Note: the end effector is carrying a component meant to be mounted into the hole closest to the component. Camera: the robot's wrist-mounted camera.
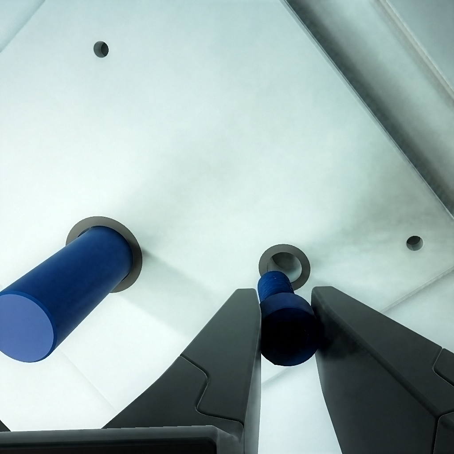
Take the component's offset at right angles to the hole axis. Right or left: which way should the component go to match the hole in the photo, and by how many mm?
Right, 1.4 mm
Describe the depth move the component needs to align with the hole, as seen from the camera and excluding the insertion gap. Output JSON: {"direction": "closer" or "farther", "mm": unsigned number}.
{"direction": "closer", "mm": 2.7}
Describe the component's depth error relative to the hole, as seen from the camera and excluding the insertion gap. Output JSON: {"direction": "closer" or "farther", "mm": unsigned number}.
{"direction": "farther", "mm": 2.7}
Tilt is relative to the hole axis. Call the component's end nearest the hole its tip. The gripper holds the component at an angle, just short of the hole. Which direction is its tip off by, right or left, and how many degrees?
Left, 11.4 degrees
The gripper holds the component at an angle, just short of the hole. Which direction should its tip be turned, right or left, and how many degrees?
Right, 11.4 degrees
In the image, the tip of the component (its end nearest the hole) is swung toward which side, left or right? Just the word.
left
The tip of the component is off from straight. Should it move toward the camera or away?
toward
